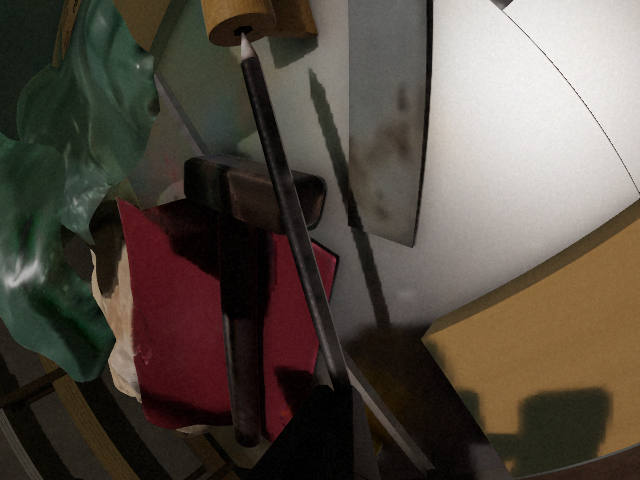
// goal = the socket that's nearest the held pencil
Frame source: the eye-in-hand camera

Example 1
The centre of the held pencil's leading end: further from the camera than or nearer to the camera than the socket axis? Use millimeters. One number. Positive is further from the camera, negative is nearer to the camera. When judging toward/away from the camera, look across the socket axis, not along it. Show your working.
Leading end at (242, 33), socket at (242, 30)
Gap along the axis ≈ 5.9 mm
Pushed straight in, it lands at (239, 19)
Its miss has a component of 11.3 px nearer to the camera
Scale that way ≈ 1.2 px/mm
Offset = 11.3 / 1.2 = 9.4 mm
Answer: -9.4
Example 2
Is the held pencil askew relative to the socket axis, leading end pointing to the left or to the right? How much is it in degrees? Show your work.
Leading end at (242, 33)
50 mm back along its center line: (277, 162)
If it were straight, that would be at (275, 164)
The difference has a component of 2.1 px to the right
At about 3.04 px/mm, that's 2.1 / 3.04 = 0.7 mm
Its rear end leans asin(0.7 / 50) = 1° that way, so its leading end points to the left
Answer: 1° left
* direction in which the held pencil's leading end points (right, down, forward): [-0.27, -0.96, -0.12]
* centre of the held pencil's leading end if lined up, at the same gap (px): (245, 43)
